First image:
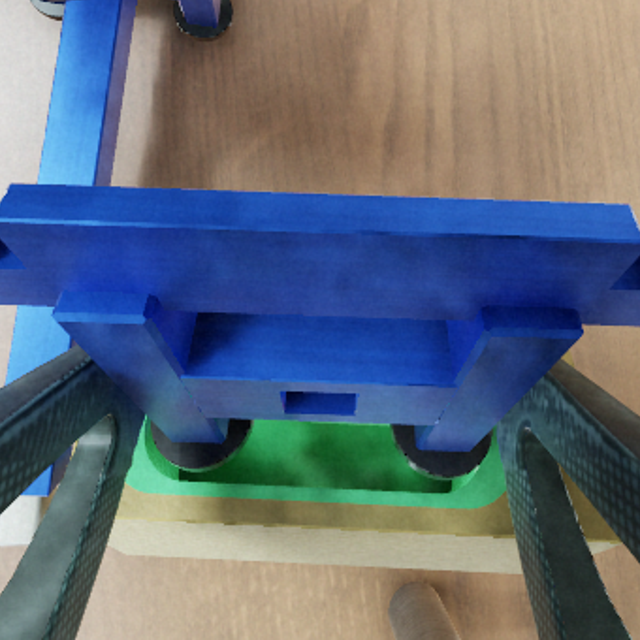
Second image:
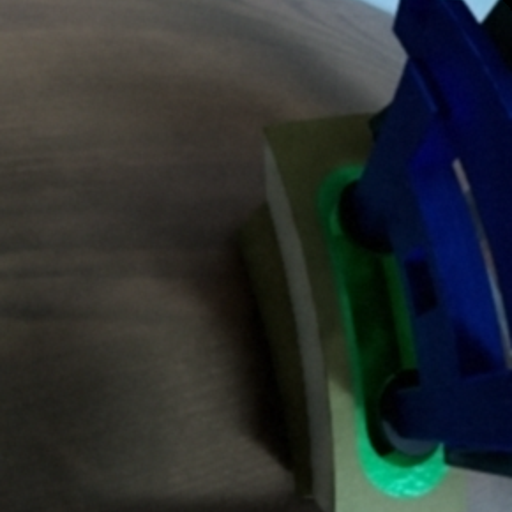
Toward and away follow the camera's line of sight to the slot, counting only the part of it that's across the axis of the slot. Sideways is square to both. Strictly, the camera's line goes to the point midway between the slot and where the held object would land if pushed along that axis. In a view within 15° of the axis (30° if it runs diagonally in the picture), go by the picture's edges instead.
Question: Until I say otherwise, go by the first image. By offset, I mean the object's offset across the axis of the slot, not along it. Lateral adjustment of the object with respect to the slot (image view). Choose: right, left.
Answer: Left
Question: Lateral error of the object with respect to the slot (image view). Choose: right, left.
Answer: Right
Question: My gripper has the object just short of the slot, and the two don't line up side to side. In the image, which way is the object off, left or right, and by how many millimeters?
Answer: Right, 1.8 mm
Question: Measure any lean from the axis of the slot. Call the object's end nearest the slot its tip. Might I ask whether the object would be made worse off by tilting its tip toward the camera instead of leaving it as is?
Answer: No
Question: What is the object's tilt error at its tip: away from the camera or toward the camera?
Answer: The tip is off by 3° away from the camera.
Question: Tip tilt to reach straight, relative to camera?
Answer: 3° toward the camera.
